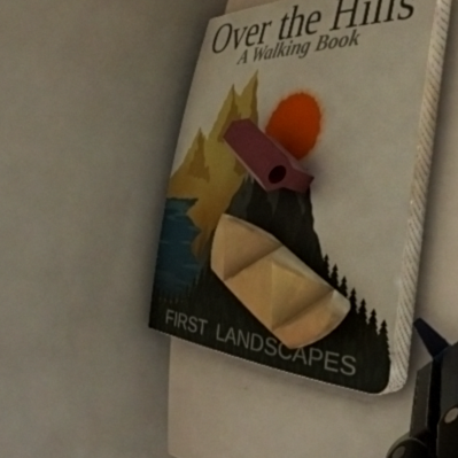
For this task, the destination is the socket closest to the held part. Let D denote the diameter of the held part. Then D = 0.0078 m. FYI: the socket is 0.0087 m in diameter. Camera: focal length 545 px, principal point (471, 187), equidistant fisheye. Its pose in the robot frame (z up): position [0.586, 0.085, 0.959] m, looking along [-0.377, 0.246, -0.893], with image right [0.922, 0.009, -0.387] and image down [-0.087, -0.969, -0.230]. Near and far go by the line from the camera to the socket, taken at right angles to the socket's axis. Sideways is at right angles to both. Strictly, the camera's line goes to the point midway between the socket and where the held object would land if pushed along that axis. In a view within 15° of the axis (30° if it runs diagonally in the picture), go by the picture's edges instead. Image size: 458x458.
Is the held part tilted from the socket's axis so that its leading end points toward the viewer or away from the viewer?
toward

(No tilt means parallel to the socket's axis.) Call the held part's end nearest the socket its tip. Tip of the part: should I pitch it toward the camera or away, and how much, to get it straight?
Away, 22°

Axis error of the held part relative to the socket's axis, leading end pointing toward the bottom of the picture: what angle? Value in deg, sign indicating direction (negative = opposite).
-9

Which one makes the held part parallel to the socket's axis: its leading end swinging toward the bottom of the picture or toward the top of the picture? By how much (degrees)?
9° down

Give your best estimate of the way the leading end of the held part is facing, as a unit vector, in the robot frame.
[-0.55, 0.77, 0.31]

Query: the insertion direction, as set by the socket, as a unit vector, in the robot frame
[-0.78, 0.62, 0.00]

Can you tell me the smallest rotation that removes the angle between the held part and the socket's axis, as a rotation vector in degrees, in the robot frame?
[-11, -14, 15]

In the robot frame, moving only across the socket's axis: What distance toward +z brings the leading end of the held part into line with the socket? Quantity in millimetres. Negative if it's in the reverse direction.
-1
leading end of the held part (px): (415, 319)
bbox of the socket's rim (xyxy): [268, 165, 286, 183]
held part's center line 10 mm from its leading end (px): (435, 343)

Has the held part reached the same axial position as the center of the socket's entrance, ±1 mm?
no
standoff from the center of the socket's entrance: 87 mm
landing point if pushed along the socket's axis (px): (273, 178)
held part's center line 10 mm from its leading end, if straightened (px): (437, 339)
